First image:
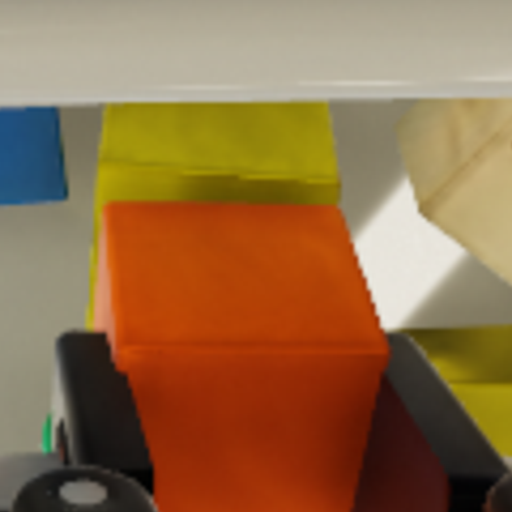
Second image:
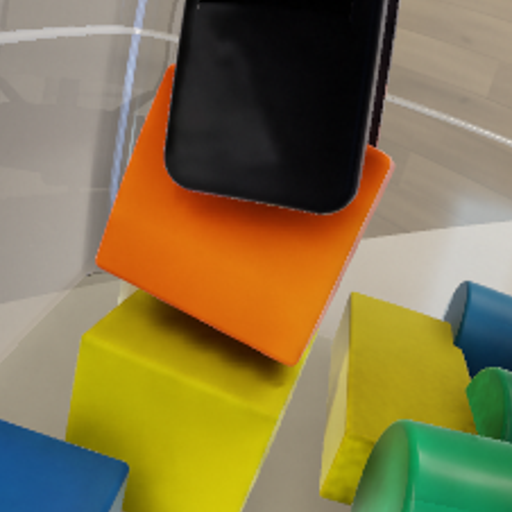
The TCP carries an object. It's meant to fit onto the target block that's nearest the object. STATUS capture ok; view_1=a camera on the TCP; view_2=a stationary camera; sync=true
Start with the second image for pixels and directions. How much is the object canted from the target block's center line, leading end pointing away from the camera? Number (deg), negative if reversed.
-7

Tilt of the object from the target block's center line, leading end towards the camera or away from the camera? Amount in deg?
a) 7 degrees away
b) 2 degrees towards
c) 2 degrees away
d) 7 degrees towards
d

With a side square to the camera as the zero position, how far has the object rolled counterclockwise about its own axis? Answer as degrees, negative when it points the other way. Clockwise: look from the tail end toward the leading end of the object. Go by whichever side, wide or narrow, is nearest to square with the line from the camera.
-10

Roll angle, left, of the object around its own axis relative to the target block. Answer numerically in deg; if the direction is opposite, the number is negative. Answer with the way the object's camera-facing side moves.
+1

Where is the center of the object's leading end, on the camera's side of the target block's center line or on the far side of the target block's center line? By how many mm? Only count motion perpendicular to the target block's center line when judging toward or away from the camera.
0 mm

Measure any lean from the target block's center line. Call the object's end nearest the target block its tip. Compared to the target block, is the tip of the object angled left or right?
Left.

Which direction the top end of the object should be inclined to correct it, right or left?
It should be inclined to the left.
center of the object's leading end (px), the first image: (208, 299)
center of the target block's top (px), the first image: (209, 278)
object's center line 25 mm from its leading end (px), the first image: (243, 435)
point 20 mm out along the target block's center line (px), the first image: (209, 361)
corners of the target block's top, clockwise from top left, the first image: (94, 164), (346, 181), (318, 387), (83, 367)
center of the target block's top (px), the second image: (212, 325)
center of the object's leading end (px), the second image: (220, 294)
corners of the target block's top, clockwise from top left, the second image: (77, 332), (165, 263), (322, 320), (279, 412)
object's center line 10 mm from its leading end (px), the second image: (247, 234)
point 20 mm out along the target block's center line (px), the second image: (244, 204)
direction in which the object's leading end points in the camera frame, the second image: [-0.40, 0.83, 0.40]
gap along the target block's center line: 6 mm
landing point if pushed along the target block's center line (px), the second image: (212, 325)
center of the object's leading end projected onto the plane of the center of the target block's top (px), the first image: (208, 278)
